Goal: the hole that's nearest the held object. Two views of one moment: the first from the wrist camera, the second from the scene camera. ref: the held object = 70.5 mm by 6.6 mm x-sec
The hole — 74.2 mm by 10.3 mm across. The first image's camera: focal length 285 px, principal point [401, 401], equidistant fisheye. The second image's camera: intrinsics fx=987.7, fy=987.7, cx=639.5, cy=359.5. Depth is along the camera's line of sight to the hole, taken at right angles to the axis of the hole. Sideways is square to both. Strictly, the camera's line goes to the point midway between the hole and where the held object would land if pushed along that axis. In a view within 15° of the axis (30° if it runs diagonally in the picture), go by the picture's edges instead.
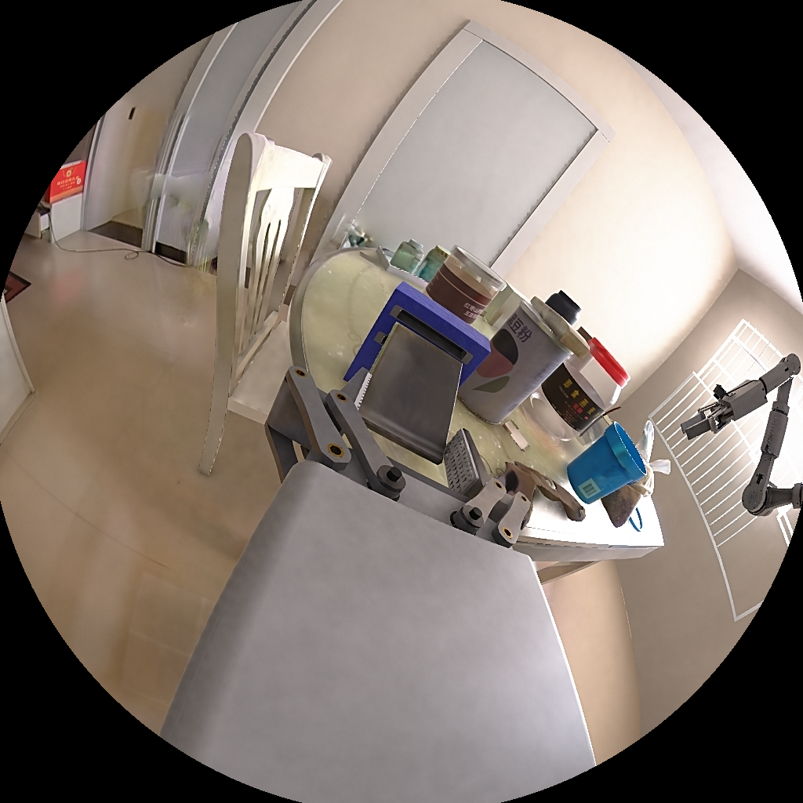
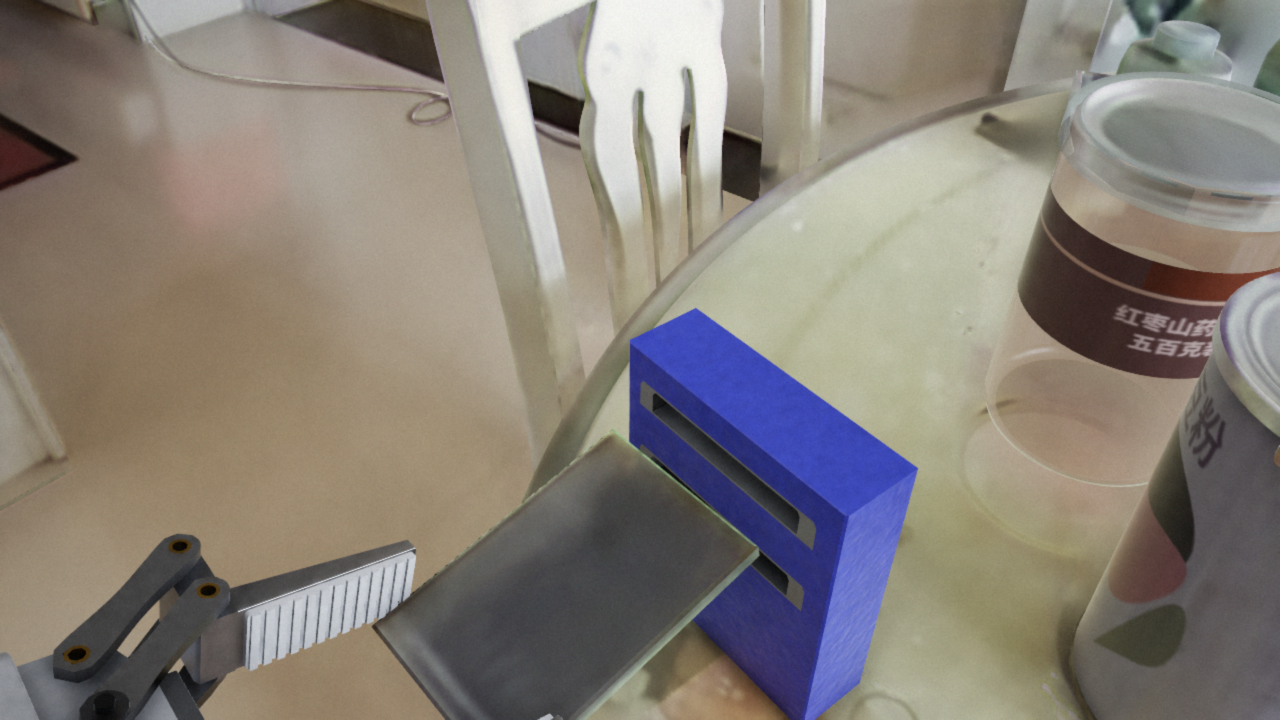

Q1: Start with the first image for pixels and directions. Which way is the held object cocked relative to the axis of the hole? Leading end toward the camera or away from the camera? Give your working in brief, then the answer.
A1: Leading end at [429, 344]
50 mm back along its center line: [415, 383]
If it were straight, that would be at [420, 371]
The difference has a component of 13.2 px away from the camera
At about 1.14 px/mm, that's 13.2 / 1.14 = 11.6 mm
Its rear end leans asin(11.6 / 50) = 13° that way, so its leading end points toward the camera
=> toward
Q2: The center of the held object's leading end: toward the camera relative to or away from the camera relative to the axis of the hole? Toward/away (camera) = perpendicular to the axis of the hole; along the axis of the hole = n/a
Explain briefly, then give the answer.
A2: The first image: leading end at [429, 344], hole at [432, 334]
The second image: leading end at [682, 487], hole at [720, 458]
Let g be the gap along the axis, d the offset away from the first image's camera, and s the offset to the right in the first image
s ≈ -0.3 mm
In the first image it looks 9.1 mm out along the axis: 0.39 g + 0.92 d = 9.1
In the second image it looks 16.2 mm out along the axis: 0.86 g + 0.3 d - 0.4 s = 16.2
Solving: g = 17.9 mm, d = 2.3 mm
=> away
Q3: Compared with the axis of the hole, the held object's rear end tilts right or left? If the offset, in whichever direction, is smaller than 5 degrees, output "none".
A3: none
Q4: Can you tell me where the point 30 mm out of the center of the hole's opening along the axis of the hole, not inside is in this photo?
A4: [428, 347]
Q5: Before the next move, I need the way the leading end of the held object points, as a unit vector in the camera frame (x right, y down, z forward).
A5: [0.27, -0.73, 0.63]
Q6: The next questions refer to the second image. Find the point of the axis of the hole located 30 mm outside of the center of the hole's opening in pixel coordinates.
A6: [653, 498]
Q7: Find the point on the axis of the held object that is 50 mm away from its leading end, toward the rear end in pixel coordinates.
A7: [569, 586]
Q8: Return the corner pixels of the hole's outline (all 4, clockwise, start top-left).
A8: [653, 390], [800, 513], [796, 534], [652, 411]
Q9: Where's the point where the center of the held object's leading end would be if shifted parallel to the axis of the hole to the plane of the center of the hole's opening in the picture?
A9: [721, 464]
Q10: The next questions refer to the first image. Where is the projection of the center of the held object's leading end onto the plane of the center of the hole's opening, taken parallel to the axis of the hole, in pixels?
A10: [431, 336]
